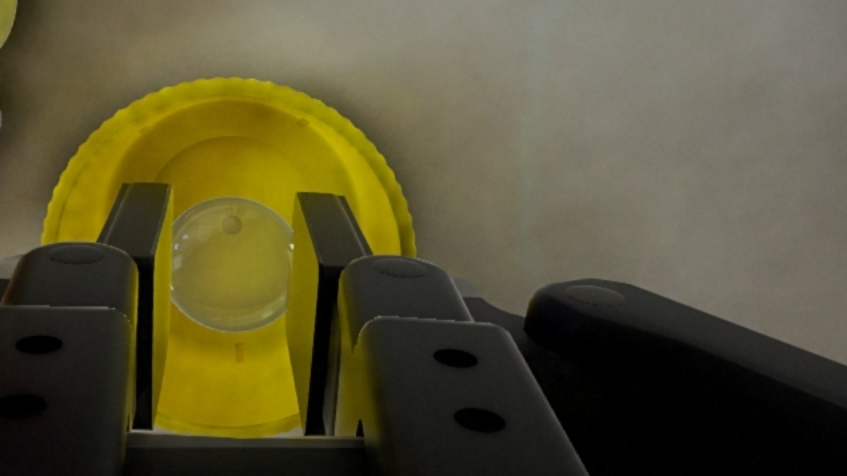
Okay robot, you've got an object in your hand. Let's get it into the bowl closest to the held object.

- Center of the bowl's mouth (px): (230, 270)
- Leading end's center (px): (232, 259)
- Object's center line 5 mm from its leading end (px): (232, 273)
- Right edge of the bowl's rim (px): (402, 268)
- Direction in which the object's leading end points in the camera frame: [-0.05, -0.42, 0.91]
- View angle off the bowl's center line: 15°
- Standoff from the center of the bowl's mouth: 4.4 mm
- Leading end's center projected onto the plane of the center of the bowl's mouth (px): (232, 252)
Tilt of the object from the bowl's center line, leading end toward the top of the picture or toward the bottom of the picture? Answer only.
Up
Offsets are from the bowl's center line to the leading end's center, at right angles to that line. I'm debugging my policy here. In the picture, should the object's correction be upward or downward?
Downward
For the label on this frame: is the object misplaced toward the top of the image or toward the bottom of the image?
Top
